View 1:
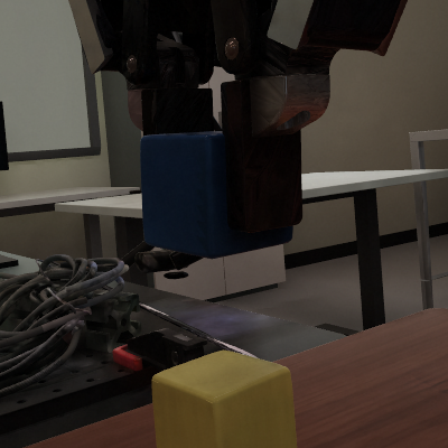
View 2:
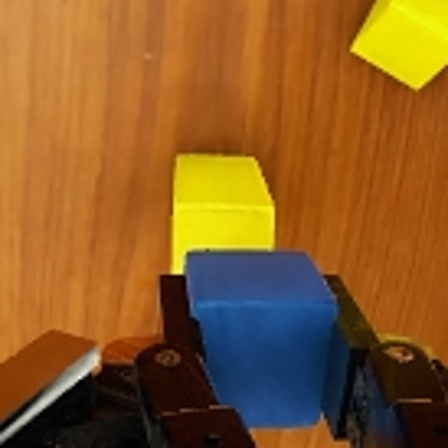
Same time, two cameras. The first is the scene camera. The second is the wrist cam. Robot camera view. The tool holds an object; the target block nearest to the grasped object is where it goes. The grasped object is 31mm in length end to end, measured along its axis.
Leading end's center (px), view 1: [217, 244]
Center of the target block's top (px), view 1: [219, 369]
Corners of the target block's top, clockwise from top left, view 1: [147, 373], [223, 347], [293, 366], [215, 398]
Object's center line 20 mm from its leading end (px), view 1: [215, 172]
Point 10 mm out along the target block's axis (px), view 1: [216, 334]
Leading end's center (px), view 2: [241, 306]
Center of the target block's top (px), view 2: [222, 254]
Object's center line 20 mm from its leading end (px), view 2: [253, 345]
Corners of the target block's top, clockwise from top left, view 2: [173, 203], [276, 206], [269, 301], [170, 299]
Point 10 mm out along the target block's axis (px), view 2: [224, 267]
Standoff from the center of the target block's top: 35.8 mm
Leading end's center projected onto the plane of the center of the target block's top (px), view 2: [233, 252]
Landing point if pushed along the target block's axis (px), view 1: [228, 371]
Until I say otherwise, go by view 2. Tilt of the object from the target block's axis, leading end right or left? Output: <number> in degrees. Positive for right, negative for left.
-4
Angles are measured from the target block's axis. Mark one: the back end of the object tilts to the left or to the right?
right
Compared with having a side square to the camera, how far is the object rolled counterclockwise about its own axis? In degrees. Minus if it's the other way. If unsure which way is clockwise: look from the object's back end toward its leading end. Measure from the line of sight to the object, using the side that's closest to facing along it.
-20
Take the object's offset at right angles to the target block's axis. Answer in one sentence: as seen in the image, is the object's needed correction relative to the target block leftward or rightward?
Its needed correction is leftward.
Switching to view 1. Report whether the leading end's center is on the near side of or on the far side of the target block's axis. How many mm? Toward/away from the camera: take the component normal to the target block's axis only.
1.8 mm to the near side
